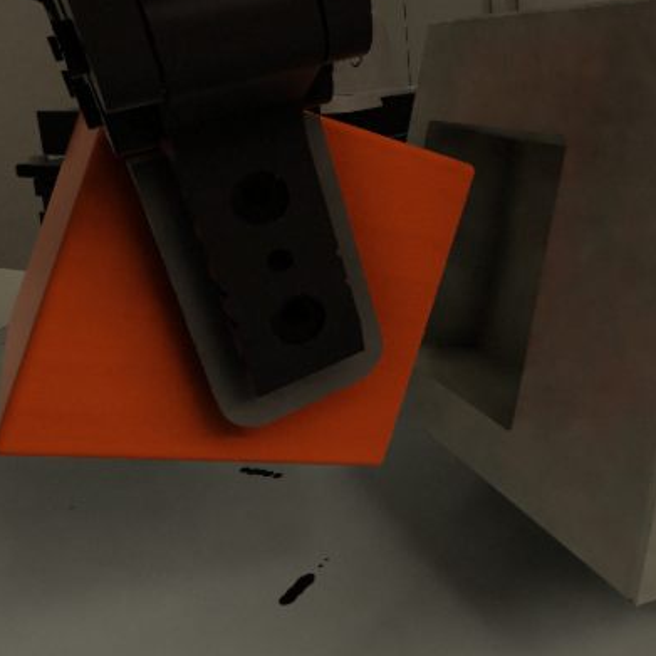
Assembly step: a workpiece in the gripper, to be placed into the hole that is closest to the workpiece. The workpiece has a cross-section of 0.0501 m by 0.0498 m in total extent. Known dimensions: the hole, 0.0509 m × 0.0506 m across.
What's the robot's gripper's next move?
Swing the workpiece's tail end 6.8° toward the bottom of the picture, pivoting on its leading end. Twist it 2.0° anticlockwise, as seen from its tail end. Move the workpiece 5.7 mm toward the top of the picture and 5.6 mm nearer to the camera. Then guide it straight in.

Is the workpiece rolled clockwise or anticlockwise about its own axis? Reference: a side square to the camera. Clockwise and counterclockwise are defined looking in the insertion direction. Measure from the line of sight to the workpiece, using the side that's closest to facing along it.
Clockwise

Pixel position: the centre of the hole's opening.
[464, 254]

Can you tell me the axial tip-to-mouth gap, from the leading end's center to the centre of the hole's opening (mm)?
15.1 mm
